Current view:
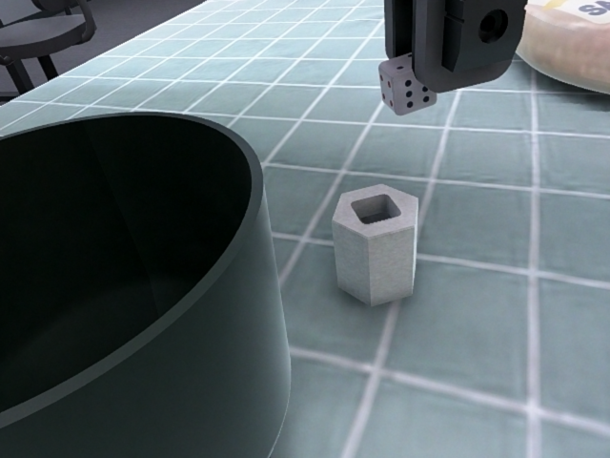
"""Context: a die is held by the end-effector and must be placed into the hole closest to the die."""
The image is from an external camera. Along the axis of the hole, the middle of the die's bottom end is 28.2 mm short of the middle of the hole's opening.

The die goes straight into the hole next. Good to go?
No. Tilt the die's tail end 6° to the right and 3° further from the camera, pivoting on its lower end. Shift the die 9.1 mm to the left and 6.6 mm nearer to the camera. Then slide it straight in.

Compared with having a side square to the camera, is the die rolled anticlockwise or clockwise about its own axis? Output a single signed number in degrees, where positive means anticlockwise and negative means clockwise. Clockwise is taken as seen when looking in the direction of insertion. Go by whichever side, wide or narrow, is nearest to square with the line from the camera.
22
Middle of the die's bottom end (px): [409, 104]
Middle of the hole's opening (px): [375, 208]
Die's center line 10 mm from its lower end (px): [406, 66]
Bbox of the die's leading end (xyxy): [380, 90, 440, 119]
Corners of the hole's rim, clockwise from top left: [348, 202], [386, 192], [403, 214], [362, 225]
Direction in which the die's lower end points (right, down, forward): [0.22, 0.75, 0.62]
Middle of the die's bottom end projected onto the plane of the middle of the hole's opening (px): [407, 195]
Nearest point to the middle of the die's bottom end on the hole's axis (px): [372, 117]
